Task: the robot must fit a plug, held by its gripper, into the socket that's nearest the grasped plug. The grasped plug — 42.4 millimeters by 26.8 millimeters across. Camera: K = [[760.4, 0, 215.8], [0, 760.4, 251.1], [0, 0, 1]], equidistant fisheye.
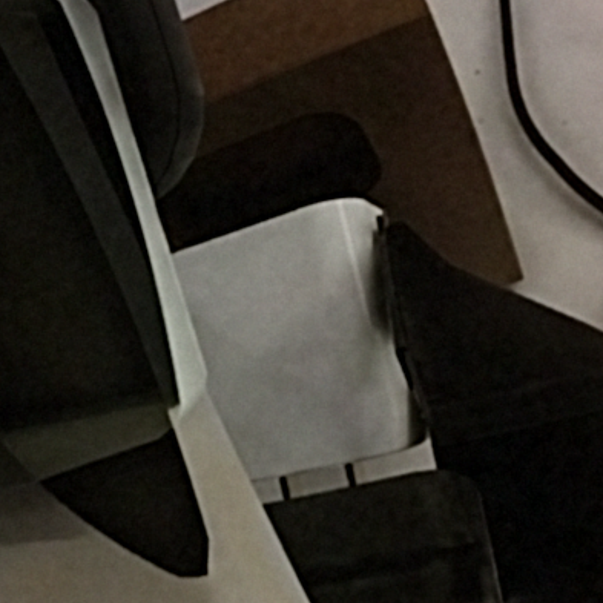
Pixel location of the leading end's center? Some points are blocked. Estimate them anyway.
[267, 240]
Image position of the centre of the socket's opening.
[261, 187]
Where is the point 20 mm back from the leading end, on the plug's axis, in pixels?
[292, 345]
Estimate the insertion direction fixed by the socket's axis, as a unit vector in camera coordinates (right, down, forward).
[-0.09, -0.84, 0.54]
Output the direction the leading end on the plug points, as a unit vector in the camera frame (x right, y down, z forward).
[-0.21, -0.95, 0.23]
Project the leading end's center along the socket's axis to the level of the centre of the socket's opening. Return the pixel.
[263, 212]
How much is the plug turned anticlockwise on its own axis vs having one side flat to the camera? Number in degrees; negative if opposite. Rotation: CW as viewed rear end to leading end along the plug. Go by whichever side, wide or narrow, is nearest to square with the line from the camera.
+22
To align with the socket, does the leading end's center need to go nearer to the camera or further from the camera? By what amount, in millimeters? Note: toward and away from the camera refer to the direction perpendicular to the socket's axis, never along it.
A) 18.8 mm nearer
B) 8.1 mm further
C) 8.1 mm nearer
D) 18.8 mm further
C
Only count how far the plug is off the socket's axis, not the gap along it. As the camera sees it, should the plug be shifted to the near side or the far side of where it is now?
the near side
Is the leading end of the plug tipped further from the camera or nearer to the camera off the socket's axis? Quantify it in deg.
Nearer, 20°
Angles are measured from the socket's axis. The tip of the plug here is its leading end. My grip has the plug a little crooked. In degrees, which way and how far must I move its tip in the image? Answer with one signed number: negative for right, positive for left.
-5°
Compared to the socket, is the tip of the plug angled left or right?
Left.
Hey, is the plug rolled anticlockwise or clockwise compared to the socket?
Anticlockwise
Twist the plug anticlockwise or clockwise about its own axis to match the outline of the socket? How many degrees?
Clockwise, 4°
